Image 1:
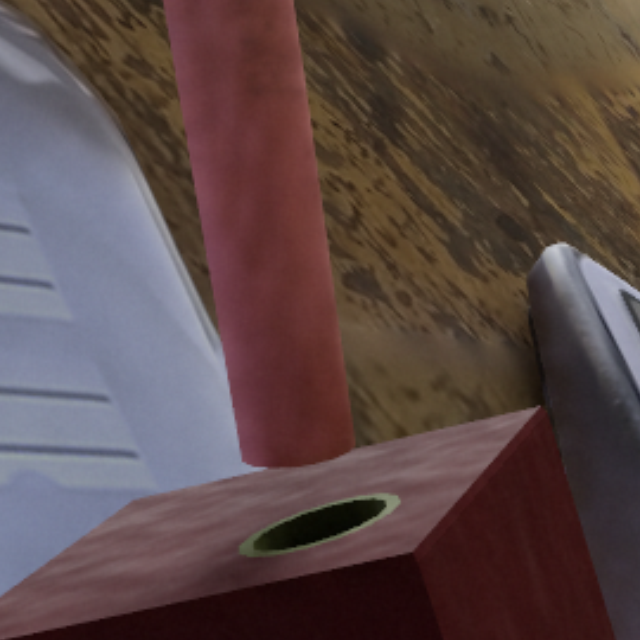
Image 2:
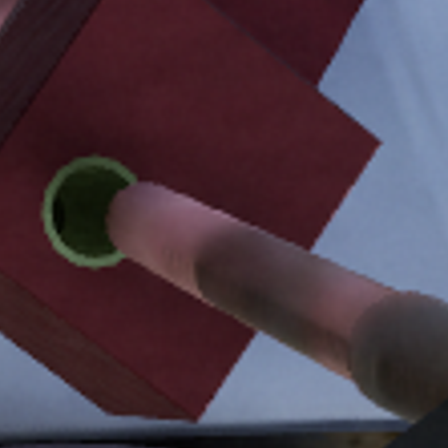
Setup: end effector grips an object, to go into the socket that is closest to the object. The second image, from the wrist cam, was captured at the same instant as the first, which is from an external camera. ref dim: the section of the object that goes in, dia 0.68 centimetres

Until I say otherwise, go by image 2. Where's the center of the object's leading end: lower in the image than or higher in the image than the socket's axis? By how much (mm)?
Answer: Lower, 0.9 mm
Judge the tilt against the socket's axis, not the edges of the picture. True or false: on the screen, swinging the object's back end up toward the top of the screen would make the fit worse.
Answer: False
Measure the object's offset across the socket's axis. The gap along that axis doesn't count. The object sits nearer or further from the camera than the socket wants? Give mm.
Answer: Further, 3.1 mm.
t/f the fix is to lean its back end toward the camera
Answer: false
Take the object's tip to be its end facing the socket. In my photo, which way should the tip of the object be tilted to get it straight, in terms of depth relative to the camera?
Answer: Toward the camera
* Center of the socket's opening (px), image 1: x=319, y=524
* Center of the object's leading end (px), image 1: x=301, y=466
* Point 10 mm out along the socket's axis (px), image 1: x=263, y=361
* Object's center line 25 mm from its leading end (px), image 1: x=233, y=33
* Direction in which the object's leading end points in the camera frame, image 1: [0.07, 0.93, 0.36]
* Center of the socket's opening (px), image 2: x=95, y=211
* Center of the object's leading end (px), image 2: x=140, y=219
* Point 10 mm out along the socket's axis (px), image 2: x=136, y=208
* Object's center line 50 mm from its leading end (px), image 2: x=307, y=302
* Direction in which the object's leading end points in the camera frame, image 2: [-0.19, -0.20, 0.96]
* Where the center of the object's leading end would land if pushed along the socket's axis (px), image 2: x=127, y=220
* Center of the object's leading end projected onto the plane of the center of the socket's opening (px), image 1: x=317, y=512
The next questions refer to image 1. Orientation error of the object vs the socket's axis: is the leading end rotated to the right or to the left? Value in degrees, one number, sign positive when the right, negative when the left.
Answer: -9.6
